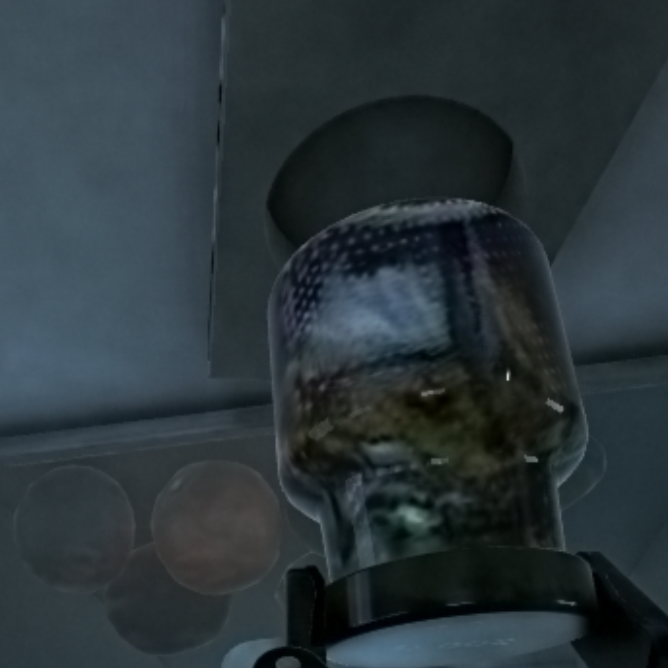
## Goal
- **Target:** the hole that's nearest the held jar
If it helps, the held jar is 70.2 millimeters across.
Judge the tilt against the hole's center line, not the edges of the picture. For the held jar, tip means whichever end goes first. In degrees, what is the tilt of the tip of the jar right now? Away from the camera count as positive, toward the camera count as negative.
-7°

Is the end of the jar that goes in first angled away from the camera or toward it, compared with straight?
toward

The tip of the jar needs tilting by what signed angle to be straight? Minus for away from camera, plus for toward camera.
-7°

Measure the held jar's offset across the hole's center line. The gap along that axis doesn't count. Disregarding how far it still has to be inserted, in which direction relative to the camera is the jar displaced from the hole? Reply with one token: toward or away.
toward

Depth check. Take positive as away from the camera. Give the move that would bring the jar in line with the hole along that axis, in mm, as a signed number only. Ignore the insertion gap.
+5

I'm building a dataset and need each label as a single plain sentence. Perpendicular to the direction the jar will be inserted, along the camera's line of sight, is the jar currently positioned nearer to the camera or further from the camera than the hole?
It is positioned nearer to the camera.
